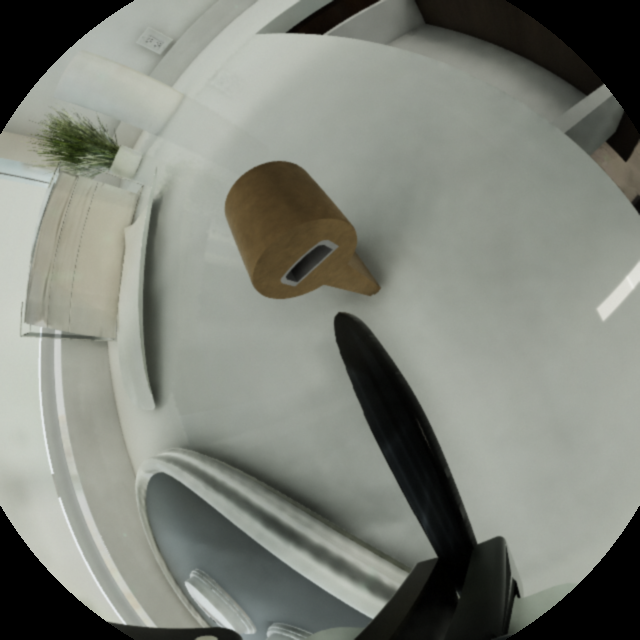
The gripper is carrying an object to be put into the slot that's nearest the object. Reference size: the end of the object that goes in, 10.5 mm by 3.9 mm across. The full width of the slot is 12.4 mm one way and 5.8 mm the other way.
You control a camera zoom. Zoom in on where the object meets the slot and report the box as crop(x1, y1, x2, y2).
crop(210, 180, 520, 490)
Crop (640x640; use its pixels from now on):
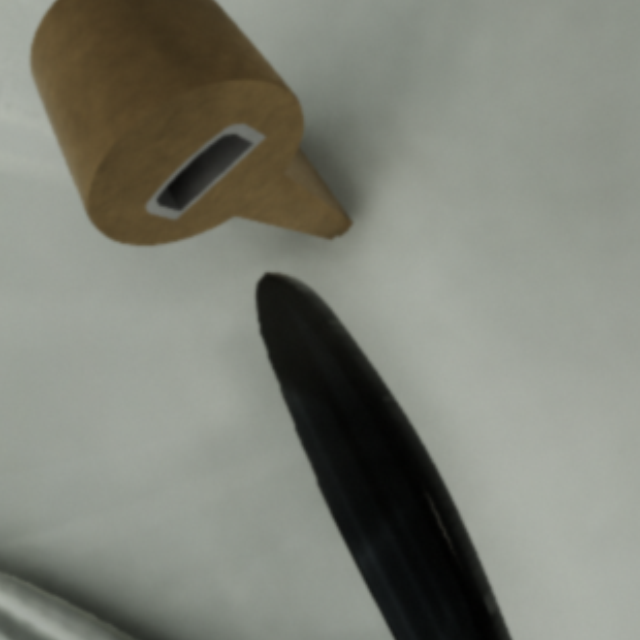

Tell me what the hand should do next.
Turn the object 10° clockwise, as seen from its tail end. Shift the object 8.1 mm nearer to the camera. Then push it straight in.

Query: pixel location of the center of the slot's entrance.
(201, 172)

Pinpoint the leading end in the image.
(266, 276)

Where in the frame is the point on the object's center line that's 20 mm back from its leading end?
(348, 427)

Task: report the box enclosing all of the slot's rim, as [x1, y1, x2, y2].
[157, 134, 253, 210]

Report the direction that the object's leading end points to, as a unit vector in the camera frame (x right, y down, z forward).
[-0.42, -0.82, 0.38]

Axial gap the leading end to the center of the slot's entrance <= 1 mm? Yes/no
no

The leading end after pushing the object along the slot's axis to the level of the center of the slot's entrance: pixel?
(222, 201)

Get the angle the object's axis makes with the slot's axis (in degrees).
2
